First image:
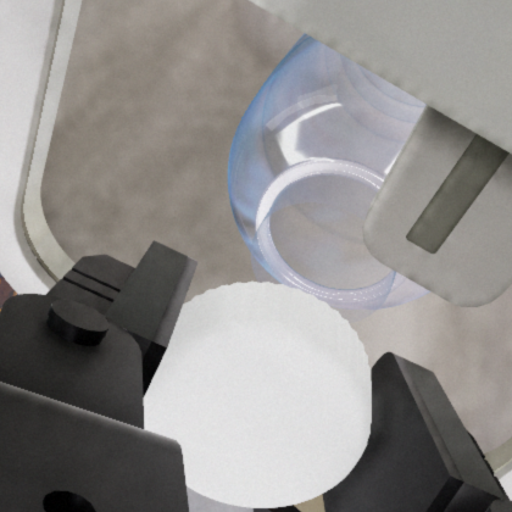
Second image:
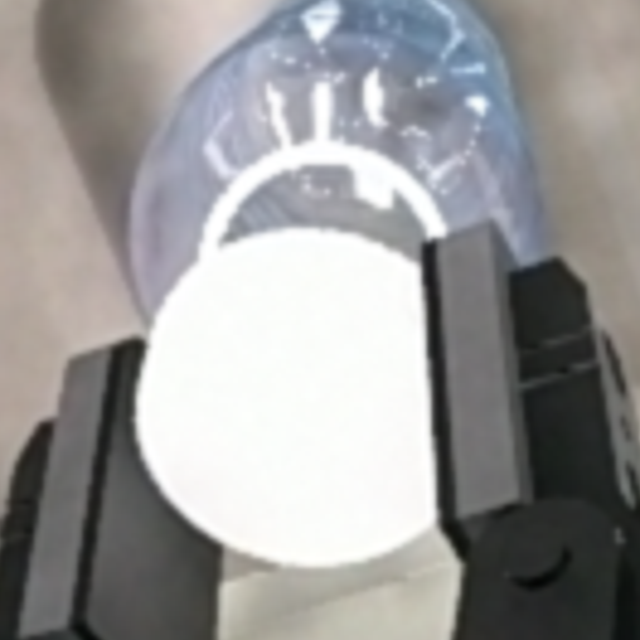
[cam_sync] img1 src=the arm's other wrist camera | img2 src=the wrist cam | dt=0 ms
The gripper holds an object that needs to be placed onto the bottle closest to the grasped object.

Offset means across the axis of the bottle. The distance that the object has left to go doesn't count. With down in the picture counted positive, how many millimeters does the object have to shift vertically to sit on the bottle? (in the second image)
-0.7 mm

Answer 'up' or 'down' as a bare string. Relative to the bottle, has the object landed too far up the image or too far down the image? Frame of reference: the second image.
down

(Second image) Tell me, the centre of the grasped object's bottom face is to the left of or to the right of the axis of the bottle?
Right

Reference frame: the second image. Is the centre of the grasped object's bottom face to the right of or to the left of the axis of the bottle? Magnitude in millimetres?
1.8 mm right

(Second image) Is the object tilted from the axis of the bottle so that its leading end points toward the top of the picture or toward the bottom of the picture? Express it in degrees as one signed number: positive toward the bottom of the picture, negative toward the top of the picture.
-16

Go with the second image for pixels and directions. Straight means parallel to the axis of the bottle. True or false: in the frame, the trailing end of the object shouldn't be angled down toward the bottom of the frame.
True

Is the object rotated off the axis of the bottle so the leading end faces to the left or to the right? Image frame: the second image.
Right

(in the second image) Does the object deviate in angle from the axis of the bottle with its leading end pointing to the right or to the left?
Right

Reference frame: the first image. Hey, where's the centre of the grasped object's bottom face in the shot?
(259, 379)

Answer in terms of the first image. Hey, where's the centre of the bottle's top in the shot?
(333, 237)

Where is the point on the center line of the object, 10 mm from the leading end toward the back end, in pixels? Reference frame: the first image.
(252, 421)

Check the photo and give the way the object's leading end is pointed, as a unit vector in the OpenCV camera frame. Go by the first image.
[0.12, -0.53, 0.84]

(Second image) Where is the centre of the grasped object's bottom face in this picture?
(313, 372)

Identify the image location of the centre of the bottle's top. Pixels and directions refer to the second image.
(325, 270)

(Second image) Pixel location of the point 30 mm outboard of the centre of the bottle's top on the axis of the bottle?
(304, 336)

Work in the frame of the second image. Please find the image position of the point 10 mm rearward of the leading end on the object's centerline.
(302, 431)

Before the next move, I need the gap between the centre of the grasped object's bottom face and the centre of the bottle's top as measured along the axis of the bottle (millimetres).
41.0

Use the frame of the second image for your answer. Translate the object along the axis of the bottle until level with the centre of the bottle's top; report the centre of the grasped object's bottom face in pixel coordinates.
(340, 276)

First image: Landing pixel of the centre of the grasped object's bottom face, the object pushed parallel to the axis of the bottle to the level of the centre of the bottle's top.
(329, 228)
